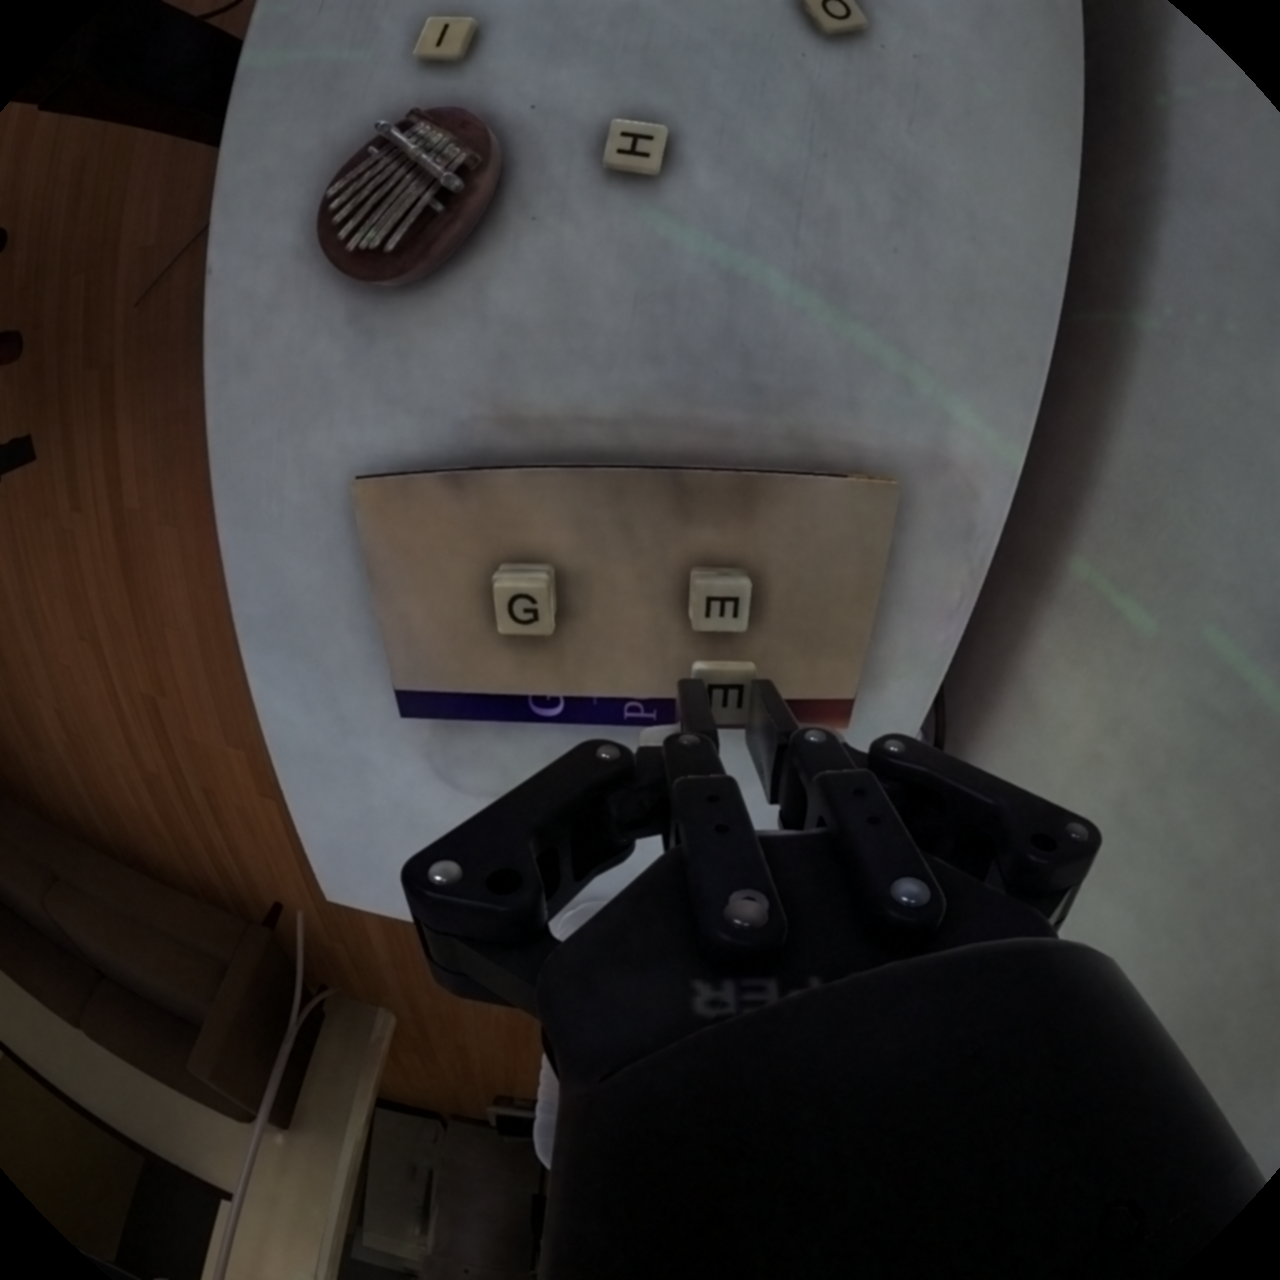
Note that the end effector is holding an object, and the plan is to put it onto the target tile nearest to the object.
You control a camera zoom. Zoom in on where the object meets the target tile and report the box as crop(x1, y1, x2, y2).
crop(600, 510, 820, 730)
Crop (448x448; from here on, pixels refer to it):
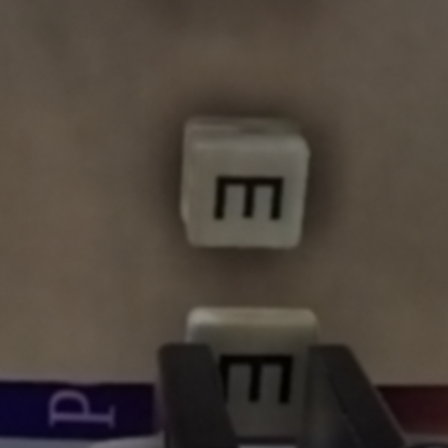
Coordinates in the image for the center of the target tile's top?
(248, 198)
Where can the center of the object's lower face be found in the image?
(247, 367)
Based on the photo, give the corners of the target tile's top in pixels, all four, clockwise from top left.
(192, 143), (311, 146), (300, 250), (186, 248)
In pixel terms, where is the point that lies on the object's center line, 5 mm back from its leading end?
(252, 380)
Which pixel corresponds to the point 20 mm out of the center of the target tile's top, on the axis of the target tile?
(262, 258)
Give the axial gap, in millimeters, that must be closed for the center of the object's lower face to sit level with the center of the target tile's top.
27.2 mm
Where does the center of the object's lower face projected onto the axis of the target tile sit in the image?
(267, 282)
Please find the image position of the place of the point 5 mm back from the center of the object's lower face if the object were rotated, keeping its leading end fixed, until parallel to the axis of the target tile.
(250, 386)
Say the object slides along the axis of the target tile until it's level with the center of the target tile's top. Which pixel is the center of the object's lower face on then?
(231, 275)
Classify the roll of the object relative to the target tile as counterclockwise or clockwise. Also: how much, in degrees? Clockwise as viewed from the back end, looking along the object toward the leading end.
1° clockwise
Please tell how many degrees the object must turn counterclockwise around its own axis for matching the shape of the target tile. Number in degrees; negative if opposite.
1
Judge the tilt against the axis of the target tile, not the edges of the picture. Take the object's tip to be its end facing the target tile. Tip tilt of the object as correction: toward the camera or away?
As correction, the tip should be tilted 12° toward the camera.
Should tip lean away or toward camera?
toward
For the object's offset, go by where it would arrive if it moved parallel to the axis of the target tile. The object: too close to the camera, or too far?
Too far
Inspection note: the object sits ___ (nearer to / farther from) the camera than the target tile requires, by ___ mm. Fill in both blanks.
Farther from, 14.0 mm
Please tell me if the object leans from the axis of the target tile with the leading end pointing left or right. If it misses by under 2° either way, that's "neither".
Left
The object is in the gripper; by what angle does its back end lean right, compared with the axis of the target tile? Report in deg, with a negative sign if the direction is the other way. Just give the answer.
4
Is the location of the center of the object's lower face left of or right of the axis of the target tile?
Left
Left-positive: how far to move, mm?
-5.4 mm
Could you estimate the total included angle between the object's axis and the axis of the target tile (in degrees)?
13
